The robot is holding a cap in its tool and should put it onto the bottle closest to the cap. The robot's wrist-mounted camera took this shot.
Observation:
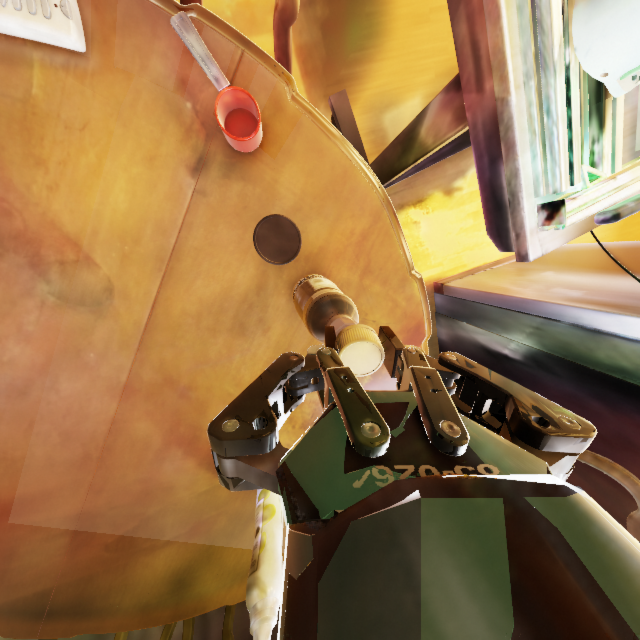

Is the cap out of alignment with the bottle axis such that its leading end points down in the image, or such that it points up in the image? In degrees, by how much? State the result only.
12° up
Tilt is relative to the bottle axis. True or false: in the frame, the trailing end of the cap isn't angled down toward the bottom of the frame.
False
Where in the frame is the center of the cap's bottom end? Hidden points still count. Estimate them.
x=356, y=343
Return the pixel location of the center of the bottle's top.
x=349, y=339
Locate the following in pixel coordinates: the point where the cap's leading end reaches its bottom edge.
x=354, y=360
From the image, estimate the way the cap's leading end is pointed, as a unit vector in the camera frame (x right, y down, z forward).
[-0.01, -0.47, 0.88]
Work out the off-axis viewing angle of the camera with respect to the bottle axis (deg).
27
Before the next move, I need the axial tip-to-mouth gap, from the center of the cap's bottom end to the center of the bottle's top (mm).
7.1
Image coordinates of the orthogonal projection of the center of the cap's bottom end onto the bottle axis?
x=352, y=342
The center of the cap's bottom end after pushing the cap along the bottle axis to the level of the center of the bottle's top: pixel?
x=353, y=339
